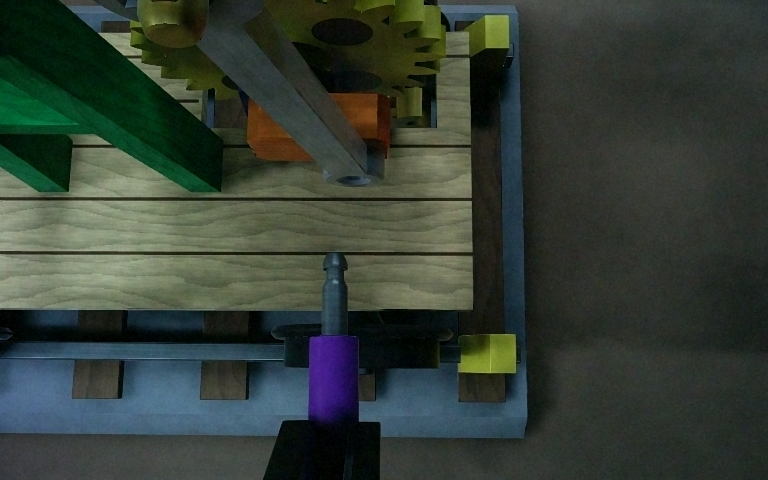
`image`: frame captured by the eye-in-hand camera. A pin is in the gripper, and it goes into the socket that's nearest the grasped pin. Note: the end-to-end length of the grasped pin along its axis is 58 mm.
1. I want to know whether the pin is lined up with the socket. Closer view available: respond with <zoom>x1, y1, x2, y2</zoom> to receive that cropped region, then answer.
<zoom>170, 120, 490, 440</zoom>
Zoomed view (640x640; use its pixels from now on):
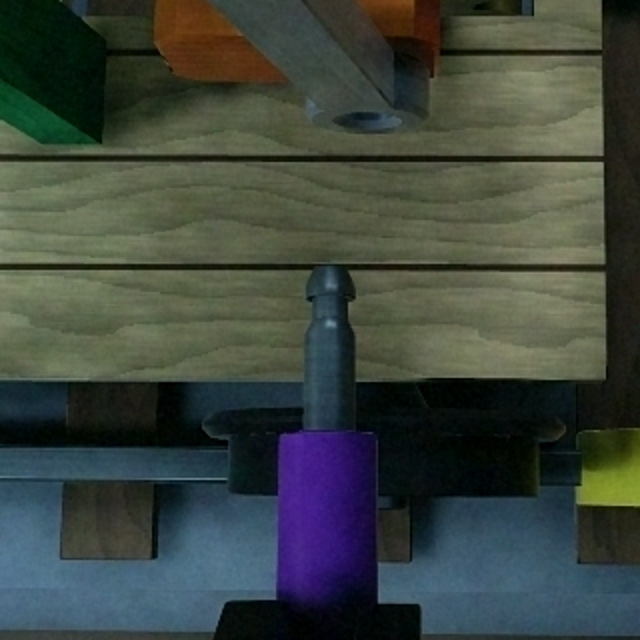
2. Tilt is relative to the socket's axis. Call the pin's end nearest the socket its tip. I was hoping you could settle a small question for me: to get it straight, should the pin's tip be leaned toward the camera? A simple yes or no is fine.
Yes
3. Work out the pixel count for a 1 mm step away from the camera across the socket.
1.9
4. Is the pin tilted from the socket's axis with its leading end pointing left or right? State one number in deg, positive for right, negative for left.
0
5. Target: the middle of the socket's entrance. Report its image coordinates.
[367, 120]
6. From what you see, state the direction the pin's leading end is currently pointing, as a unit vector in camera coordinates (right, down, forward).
[-0.01, -0.97, 0.24]
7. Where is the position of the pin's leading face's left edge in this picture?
[308, 268]
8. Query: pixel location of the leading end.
[330, 268]
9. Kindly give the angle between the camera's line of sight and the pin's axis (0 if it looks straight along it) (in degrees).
77 degrees
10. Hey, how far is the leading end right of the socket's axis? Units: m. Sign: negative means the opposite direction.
-0.004
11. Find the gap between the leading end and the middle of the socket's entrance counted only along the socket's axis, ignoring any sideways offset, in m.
0.018 m
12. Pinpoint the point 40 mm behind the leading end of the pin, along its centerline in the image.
[327, 617]
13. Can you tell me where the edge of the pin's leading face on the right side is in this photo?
[352, 268]
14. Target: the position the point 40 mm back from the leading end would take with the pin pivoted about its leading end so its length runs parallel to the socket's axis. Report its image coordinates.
[325, 616]
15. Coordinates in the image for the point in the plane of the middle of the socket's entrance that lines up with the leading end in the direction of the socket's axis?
[332, 119]
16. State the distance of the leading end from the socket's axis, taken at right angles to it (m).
0.004 m
